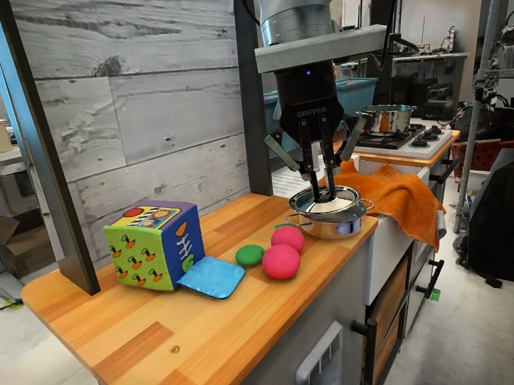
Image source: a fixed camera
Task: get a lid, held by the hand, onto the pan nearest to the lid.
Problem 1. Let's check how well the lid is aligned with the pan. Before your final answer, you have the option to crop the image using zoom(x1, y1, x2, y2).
zoom(220, 70, 400, 250)
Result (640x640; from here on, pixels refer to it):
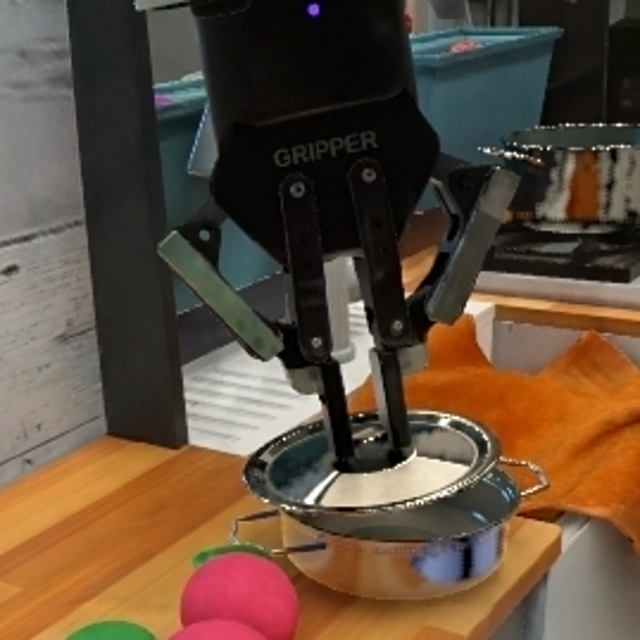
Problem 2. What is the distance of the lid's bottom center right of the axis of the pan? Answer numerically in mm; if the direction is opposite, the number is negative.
-9.3
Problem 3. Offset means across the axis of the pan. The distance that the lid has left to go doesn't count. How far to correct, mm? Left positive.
-9.3 mm
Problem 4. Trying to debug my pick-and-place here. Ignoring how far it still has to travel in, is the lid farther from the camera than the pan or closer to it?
Closer
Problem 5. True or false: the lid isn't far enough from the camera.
True
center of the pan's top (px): (393, 487)
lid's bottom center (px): (369, 462)
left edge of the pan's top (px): (270, 484)
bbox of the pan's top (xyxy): [271, 441, 520, 542]
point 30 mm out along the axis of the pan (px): (394, 418)
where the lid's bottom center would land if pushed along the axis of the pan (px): (369, 504)
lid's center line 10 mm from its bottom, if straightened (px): (369, 438)
